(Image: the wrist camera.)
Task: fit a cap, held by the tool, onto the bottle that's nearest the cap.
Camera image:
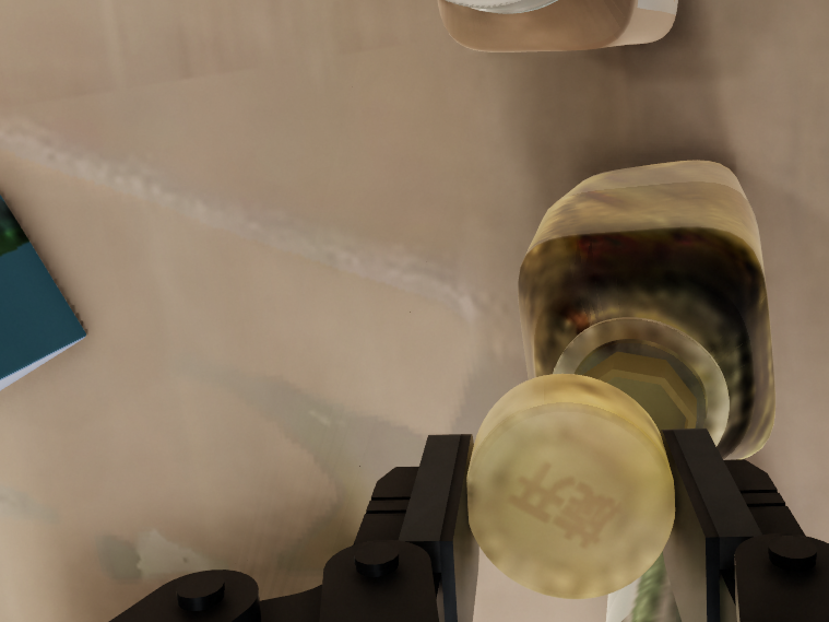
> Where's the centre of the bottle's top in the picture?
[630, 430]

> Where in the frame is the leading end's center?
[568, 465]

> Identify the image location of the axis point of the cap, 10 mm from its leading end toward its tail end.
[572, 488]

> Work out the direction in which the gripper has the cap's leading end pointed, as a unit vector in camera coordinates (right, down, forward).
[0.06, -0.07, 1.00]

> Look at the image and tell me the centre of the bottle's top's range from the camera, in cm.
19.1 cm

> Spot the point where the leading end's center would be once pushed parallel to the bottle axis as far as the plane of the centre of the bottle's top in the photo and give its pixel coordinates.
[590, 386]

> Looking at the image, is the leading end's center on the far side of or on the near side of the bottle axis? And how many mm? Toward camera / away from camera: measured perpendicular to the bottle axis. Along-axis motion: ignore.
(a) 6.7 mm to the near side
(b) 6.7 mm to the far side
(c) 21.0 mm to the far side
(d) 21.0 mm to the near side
a

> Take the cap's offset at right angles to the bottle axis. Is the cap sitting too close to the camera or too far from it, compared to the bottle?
Too close

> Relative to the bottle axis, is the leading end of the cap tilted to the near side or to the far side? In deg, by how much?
7.8° to the far side

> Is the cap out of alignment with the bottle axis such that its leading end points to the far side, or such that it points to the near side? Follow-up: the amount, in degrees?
7.8° to the far side

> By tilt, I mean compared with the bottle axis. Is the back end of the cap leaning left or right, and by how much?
Right, 8.9°

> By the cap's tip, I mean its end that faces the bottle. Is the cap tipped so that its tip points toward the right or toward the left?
Its tip points toward the left.
